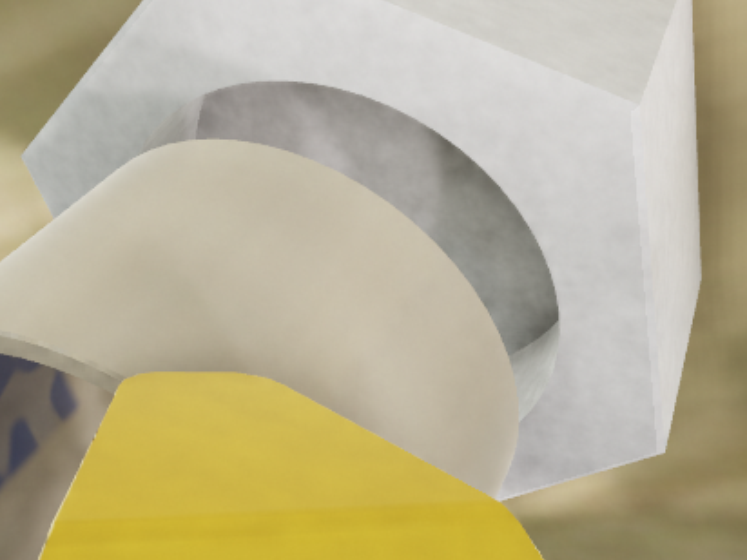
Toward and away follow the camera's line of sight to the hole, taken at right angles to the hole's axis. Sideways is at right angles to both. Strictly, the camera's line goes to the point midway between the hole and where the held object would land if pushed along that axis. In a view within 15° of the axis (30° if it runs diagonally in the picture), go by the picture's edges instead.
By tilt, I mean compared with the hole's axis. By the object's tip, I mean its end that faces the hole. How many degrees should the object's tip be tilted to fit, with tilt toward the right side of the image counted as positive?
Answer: -4°
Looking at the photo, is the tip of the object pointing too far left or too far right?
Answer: It's pointing too far right.
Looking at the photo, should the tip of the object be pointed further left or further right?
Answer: It should be pointed further left.
